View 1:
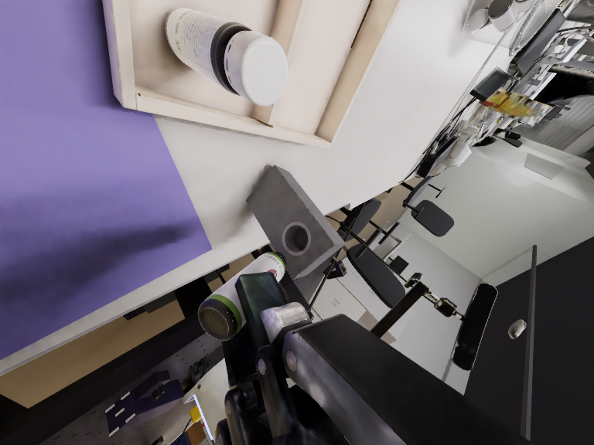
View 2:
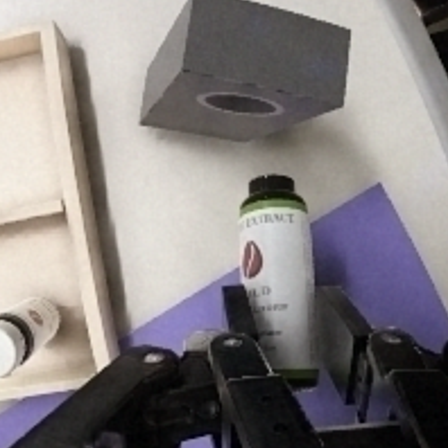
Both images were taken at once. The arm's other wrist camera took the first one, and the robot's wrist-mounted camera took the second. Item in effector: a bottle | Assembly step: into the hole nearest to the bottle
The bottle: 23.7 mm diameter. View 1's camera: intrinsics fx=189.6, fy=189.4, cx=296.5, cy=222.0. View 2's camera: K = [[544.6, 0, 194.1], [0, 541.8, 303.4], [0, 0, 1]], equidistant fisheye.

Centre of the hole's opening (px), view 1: (295, 238)
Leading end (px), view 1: (277, 260)
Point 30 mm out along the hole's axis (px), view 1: (276, 238)
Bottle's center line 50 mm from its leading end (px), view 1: (239, 298)
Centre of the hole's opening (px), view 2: (240, 104)
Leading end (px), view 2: (271, 184)
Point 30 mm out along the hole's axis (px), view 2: (229, 184)
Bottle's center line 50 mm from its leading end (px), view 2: (280, 328)
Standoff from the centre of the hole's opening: 28.9 mm
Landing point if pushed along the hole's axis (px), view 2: (281, 103)
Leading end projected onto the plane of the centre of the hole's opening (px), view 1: (296, 257)
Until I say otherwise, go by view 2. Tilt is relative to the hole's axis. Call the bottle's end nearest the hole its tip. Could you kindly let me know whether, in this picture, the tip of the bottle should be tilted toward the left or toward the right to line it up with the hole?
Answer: The tip should be tilted toward the right.
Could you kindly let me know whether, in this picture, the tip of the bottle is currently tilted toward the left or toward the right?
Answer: The tip is tilted toward the left.
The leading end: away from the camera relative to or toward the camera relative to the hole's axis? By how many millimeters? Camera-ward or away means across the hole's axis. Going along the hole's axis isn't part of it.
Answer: Toward, 10.3 mm
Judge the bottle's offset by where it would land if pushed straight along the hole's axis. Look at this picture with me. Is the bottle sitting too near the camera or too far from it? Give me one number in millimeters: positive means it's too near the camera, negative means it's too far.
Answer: +10.3 mm
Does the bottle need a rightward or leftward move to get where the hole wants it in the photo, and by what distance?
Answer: Leftward, 14.6 mm
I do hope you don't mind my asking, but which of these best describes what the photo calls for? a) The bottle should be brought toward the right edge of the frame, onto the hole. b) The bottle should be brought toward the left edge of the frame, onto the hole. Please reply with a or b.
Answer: b
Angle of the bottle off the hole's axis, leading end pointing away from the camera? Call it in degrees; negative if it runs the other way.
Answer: 19.3
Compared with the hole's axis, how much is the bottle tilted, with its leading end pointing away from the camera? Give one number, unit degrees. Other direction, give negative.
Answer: 19.3
